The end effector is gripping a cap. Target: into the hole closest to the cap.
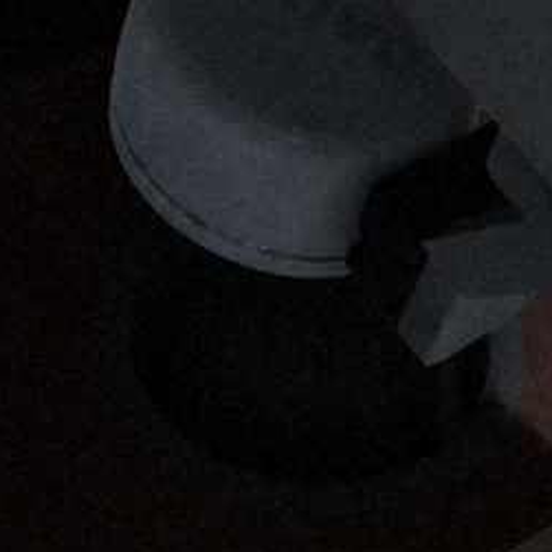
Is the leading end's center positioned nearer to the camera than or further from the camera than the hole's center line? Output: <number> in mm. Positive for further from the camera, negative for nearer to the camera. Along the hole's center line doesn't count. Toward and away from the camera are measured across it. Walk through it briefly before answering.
Leading end at [282, 138], hole at [312, 333]
Gap along the axis ≈ 21.8 mm
Pushed straight in, it lands at [274, 265]
Its miss has a component of 63.3 px further from the camera
Scale that way ≈ 5.89 px/mm
Offset = 63.3 / 5.89 = 10.7 mm
Answer: +10.7

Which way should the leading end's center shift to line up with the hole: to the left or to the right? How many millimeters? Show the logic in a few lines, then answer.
Leading end at [282, 138], hole at [312, 333]
Gap along the axis ≈ 21.8 mm
Pushed straight in, it lands at [274, 265]
Its miss has a component of 43.5 px to the left
Scale that way ≈ 7.79 px/mm
Offset = 43.5 / 7.79 = 5.6 mm
Answer: Right, 5.6 mm

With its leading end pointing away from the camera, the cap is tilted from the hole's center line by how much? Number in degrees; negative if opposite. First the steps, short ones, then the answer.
If it were straight, the cap would be seen about 48° from end-on
It's seen about 44° from end-on
Its tail end leans 48 - 44 = 4° nearer to the camera, so its leading end points further from the camera
Answer: +4

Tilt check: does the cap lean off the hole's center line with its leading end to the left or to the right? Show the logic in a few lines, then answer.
Leading end at [282, 138]
10 mm back along its center line: [302, 77]
If it were straight, that would be at [286, 69]
The difference has a component of 16.7 px to the right
At about 9.05 px/mm, that's 16.7 / 9.05 = 1.8 mm
Its tail end leans asin(1.8 / 10) = 10° that way, so its leading end points to the left
Answer: Left

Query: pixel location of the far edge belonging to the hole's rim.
[321, 203]

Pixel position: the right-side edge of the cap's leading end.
[444, 177]

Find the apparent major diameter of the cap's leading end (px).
349 px

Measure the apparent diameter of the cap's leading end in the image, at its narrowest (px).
254 px

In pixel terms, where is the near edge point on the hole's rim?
[302, 481]

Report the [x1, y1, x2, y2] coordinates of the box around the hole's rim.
[129, 202, 489, 482]

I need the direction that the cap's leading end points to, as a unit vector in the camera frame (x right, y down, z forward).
[-0.31, 0.43, 0.85]

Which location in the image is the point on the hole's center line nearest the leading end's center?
[325, 209]
